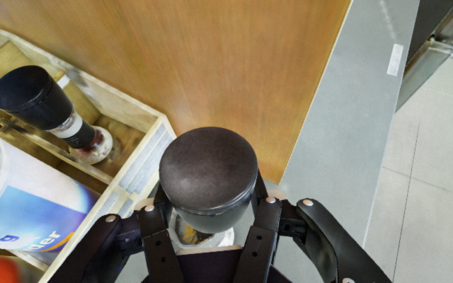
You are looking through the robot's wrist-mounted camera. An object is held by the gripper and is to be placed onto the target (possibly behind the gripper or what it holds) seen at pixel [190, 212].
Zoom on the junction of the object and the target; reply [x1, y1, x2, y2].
[120, 113, 290, 283]
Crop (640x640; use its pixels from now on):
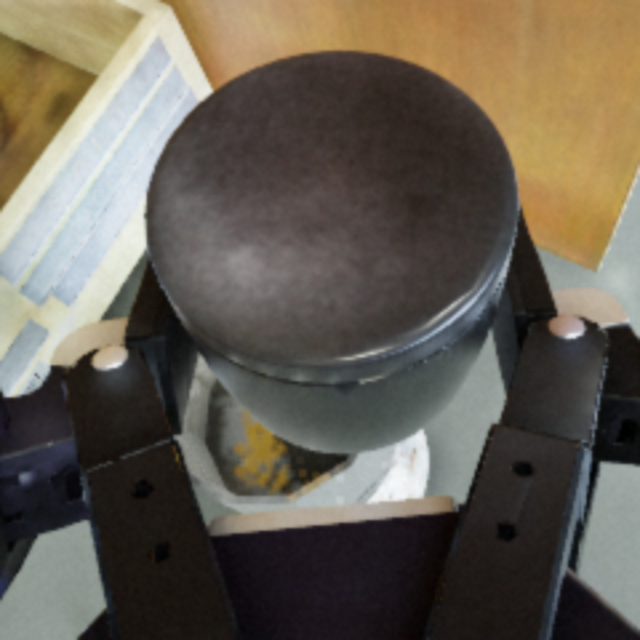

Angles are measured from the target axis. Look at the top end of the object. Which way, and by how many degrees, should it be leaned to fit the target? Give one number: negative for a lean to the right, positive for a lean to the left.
+3°

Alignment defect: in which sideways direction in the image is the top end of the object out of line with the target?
Right

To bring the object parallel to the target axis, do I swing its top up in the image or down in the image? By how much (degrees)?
Down, 10 degrees

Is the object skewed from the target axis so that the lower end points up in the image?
No

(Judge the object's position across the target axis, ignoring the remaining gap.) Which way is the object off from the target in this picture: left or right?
right

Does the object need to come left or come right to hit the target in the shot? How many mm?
Left, 17.7 mm

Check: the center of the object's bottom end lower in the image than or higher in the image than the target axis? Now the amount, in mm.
Higher, 7.7 mm

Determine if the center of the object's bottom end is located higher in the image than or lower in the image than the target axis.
Higher
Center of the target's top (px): [264, 373]
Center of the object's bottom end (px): [349, 324]
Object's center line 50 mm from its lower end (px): [330, 183]
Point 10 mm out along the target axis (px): [254, 361]
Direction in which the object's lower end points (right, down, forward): [0.02, 0.62, 0.78]
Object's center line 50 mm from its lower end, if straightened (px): [312, 236]
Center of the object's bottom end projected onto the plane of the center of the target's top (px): [353, 333]
